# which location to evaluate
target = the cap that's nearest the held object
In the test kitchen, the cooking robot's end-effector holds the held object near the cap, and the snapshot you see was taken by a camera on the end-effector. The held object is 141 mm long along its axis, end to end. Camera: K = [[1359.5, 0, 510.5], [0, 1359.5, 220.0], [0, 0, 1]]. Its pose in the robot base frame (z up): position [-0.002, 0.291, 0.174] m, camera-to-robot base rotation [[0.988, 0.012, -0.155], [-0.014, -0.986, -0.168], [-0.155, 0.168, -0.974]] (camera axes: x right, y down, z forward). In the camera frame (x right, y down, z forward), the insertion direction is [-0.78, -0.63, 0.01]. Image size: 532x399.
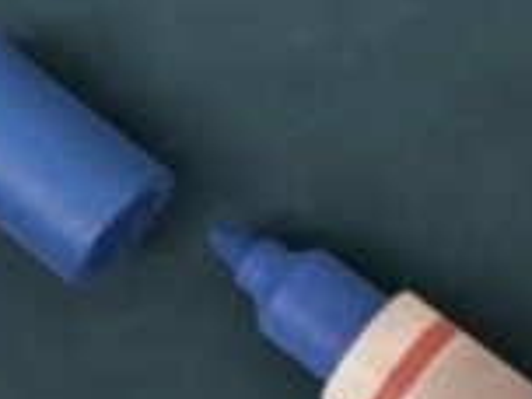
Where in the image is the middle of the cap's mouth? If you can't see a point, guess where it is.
[125, 231]
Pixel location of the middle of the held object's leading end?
[213, 229]
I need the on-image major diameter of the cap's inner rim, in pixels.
109 px
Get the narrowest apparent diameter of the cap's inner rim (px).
24 px
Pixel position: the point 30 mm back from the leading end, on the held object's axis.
[392, 366]
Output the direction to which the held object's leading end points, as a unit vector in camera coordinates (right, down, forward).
[-0.80, -0.59, 0.13]
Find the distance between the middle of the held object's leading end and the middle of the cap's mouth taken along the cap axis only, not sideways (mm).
8 mm
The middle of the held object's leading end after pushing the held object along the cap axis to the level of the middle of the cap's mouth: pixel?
[164, 189]
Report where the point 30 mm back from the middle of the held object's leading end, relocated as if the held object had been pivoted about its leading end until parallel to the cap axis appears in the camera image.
[390, 372]
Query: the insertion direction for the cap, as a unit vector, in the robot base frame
[-0.78, 0.63, 0.00]
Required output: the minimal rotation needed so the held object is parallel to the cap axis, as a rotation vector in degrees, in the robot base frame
[4, 5, -4]
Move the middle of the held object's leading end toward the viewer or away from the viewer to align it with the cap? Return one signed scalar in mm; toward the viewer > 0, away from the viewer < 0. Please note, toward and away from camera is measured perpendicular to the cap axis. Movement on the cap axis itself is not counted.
1
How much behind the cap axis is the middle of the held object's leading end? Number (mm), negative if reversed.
1
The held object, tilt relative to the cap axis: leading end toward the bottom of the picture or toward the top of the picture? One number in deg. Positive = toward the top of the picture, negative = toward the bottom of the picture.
-1
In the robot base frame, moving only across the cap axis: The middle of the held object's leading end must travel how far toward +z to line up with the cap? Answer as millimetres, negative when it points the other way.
4
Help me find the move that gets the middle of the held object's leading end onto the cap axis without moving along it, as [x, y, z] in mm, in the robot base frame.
[-3.9, -4.9, 4.2]
